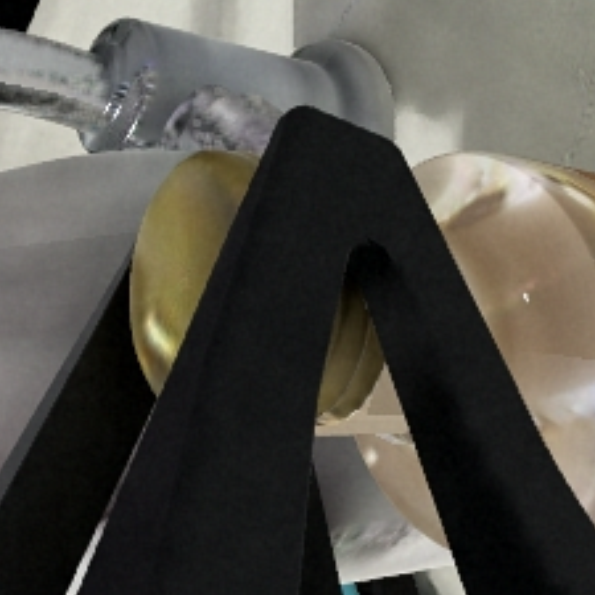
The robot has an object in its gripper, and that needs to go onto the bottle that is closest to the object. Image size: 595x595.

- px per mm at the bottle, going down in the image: 9.7
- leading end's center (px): (318, 289)
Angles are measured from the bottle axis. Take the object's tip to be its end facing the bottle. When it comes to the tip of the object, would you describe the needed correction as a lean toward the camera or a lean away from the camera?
Away
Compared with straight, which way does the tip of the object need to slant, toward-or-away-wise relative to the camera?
Away from the camera
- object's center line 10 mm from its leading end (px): (246, 283)
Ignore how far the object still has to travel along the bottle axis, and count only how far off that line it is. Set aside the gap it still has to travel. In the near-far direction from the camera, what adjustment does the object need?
Move it farther from the camera.
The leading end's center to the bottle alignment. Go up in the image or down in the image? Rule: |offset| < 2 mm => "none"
down
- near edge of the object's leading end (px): (399, 293)
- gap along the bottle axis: 5.5 mm
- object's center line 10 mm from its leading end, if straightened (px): (251, 283)
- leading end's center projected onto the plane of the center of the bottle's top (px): (353, 292)
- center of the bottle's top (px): (322, 329)
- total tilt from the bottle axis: 5°
